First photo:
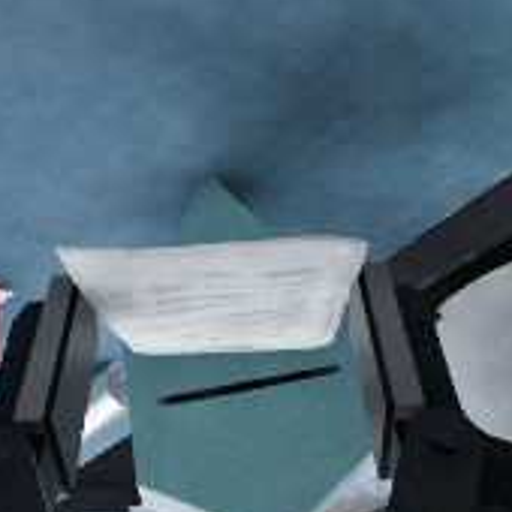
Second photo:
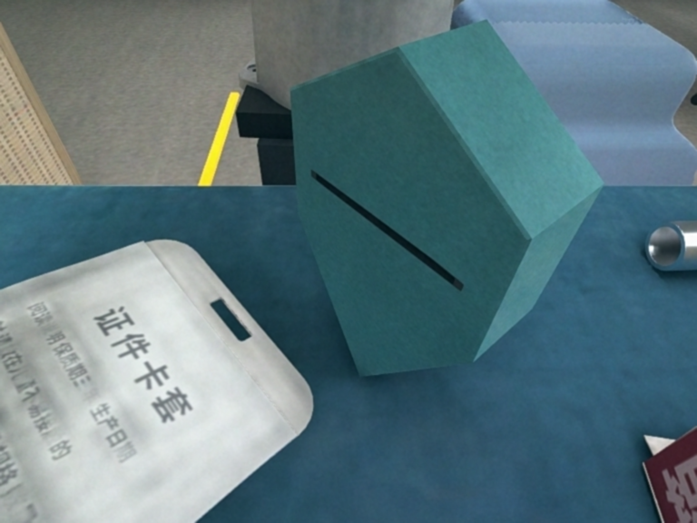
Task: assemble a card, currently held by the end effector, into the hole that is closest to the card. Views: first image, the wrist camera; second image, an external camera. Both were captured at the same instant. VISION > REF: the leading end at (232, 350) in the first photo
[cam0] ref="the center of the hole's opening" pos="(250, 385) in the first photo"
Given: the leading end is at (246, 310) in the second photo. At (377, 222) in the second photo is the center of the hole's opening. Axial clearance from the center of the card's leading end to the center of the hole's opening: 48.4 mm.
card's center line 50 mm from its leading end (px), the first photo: (223, 309)
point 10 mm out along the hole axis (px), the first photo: (251, 374)
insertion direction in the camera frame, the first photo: [-0.01, 0.64, 0.77]
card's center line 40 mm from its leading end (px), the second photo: (41, 417)
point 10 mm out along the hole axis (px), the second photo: (351, 236)
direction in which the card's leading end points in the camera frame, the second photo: [0.68, -0.36, 0.64]
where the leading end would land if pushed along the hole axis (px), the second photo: (399, 221)
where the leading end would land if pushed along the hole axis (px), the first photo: (230, 406)
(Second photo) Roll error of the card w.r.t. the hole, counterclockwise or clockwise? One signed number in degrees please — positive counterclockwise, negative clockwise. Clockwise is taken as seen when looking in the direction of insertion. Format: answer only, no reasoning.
-9
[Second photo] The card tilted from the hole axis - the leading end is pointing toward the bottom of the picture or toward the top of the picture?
down
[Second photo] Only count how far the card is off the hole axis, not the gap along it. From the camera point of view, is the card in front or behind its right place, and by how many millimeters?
In front, 9.6 mm
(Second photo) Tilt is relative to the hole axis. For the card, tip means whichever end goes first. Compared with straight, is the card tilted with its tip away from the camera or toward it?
It's tilted with its tip away from the camera.
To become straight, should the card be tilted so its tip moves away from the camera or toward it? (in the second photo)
It should be tilted so its tip moves toward the camera.
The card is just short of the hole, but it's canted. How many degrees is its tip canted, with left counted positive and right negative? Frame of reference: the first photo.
-2°
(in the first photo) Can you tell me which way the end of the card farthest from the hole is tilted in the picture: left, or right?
Left
